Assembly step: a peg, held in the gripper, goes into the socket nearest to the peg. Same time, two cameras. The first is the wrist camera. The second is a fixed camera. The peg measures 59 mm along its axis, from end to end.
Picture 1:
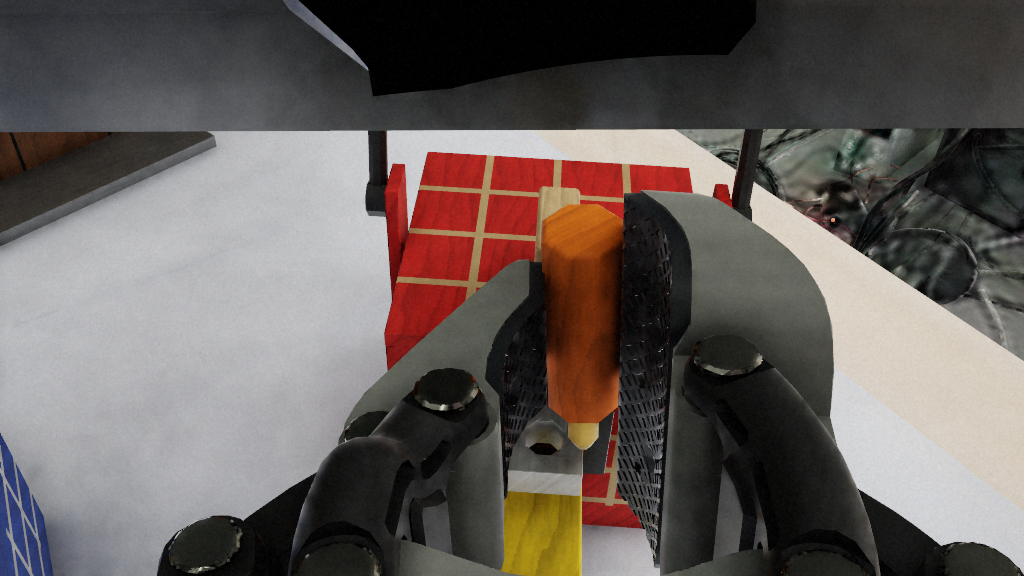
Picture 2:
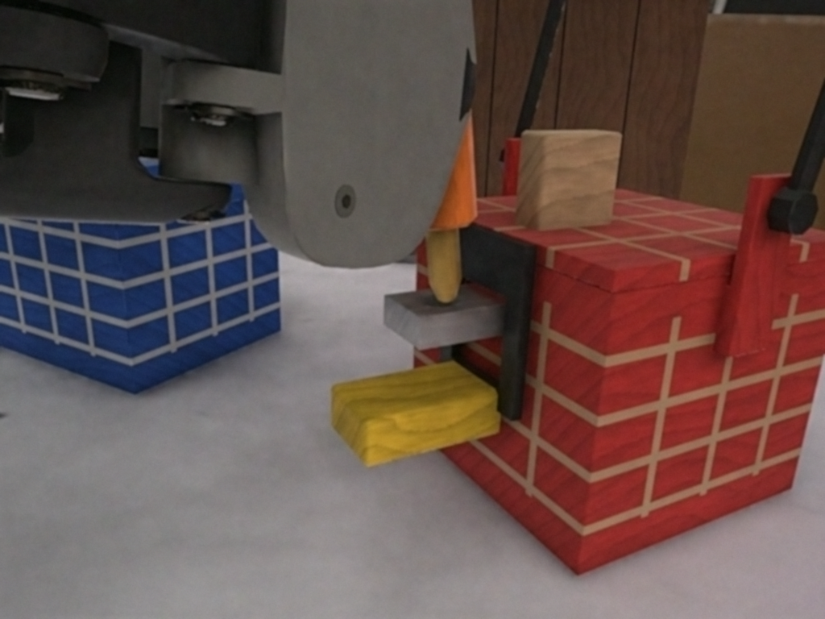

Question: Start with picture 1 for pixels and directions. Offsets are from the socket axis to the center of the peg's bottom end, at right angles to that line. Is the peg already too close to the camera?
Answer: Yes

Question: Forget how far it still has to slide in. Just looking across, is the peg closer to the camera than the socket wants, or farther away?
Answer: closer

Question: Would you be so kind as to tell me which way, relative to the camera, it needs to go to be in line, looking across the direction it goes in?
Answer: Away from the camera

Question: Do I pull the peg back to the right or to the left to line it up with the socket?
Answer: left

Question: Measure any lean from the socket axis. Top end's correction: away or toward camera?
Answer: away

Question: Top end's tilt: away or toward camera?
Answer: toward

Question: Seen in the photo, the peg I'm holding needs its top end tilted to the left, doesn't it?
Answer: No
